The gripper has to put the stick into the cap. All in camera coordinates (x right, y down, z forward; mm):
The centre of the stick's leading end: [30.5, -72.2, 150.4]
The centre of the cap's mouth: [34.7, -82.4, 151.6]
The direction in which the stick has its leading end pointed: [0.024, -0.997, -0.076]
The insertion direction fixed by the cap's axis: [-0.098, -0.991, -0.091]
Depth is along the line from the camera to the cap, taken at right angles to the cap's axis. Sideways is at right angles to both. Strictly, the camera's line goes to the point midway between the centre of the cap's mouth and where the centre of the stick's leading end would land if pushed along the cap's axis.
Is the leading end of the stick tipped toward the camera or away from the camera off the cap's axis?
Away
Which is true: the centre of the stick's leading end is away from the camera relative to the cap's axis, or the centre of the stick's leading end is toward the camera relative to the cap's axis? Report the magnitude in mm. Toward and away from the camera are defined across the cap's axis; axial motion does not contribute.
Toward, 3.4 mm
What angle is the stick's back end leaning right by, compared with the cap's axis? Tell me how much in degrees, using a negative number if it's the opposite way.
-7
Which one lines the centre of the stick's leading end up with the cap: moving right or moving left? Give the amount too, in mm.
Right, 4.6 mm
